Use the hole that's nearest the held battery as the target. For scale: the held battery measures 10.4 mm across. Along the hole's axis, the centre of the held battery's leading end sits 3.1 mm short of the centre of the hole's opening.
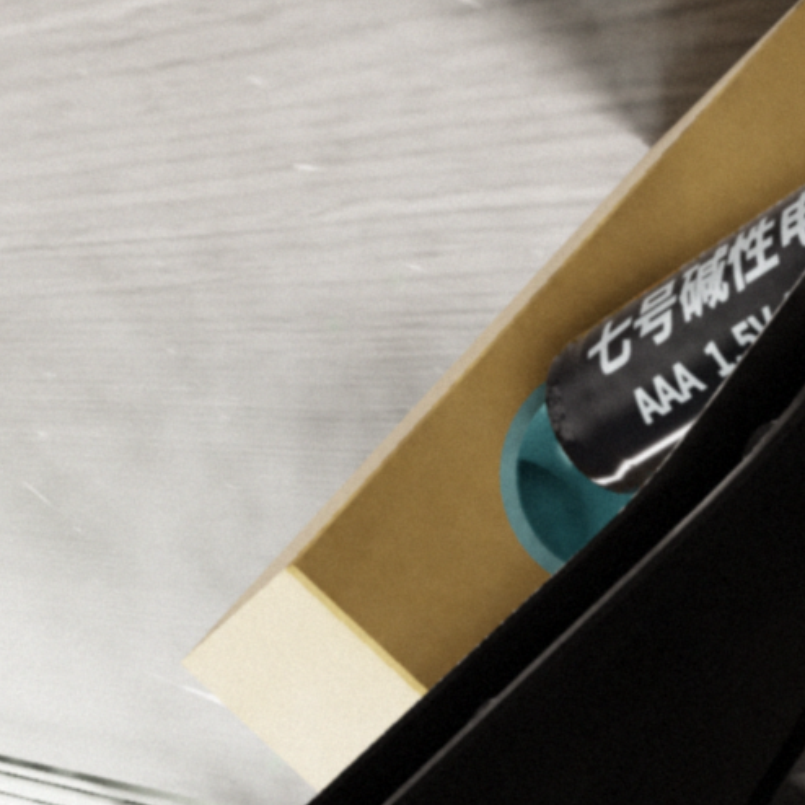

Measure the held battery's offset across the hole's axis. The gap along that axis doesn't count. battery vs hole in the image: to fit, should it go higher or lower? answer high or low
low
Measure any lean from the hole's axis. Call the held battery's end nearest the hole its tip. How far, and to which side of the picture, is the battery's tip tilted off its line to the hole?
23.1° to the left
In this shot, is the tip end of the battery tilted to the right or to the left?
It's tilted to the left.
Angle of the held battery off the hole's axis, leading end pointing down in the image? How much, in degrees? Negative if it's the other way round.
15.2
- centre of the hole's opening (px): (612,474)
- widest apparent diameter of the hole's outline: 200 px
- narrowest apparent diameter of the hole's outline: 188 px
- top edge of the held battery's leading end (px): (594,343)
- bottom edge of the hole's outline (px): (606,575)
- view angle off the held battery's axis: 48.0°
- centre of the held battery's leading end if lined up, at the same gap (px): (626,464)
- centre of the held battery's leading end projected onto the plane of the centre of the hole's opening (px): (589,429)
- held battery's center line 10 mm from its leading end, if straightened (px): (652,384)
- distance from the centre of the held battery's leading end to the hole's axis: 3.1 mm
